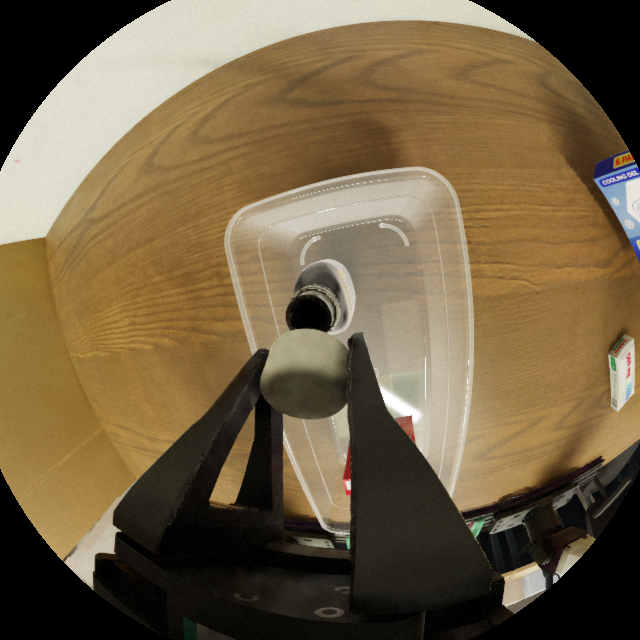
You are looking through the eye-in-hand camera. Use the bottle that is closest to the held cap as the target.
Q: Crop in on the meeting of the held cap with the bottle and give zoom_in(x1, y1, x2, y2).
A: zoom_in(250, 280, 410, 440)
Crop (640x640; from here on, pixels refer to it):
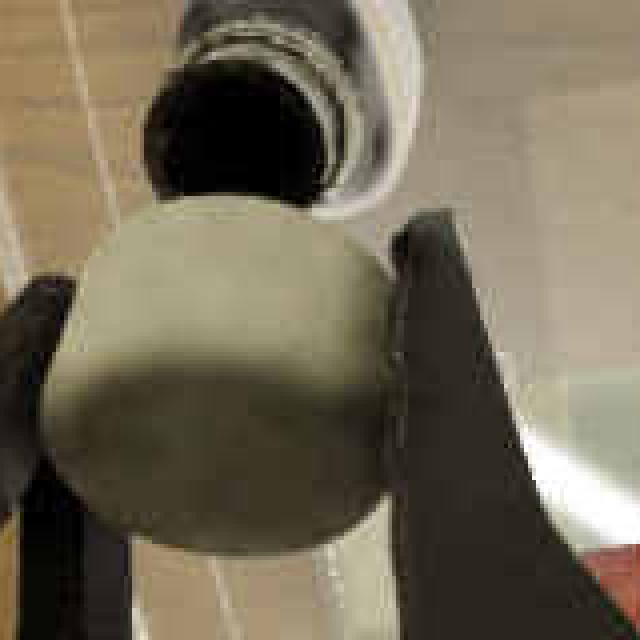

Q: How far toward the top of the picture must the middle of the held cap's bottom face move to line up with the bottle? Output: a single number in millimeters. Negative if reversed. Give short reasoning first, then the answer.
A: Leading end at [238, 327], bottle at [231, 153]
Gap along the axis ≈ 38.6 mm
Pushed straight on, it lands at [309, 194]
Its miss has a component of 36.4 px toward the bottom of the picture
Scale that way ≈ 7.57 px/mm
Offset = 36.4 / 7.57 = 4.8 mm
Final answer: 4.8

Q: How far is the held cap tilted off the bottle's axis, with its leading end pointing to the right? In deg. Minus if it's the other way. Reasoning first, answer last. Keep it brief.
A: Leading end at [238, 327]
10 mm back along its center line: [223, 409]
If it were straight, that would be at [210, 380]
The difference has a component of 11.1 px to the right
At about 11.98 px/mm, that's 11.1 / 11.98 = 0.9 mm
Its tail end leans asin(0.9 / 10) = 5° that way, so its leading end points to the left
Final answer: -5

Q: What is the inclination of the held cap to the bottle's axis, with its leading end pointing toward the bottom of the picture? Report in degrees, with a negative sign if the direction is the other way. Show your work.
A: Leading end at [238, 327]
10 mm back along its center line: [223, 409]
If it were straight, that would be at [210, 380]
The difference has a component of 30.9 px toward the bottom of the picture
At about 10.55 px/mm, that's 30.9 / 10.55 = 2.9 mm
Its tail end leans asin(2.9 / 10) = 17° that way, so its leading end points toward the top of the picture
Final answer: -17

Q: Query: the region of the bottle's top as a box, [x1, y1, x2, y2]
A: [140, 59, 326, 243]

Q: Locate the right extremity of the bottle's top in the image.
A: [327, 159]

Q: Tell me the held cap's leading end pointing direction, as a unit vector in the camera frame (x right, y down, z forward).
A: [0.09, -0.55, 0.83]
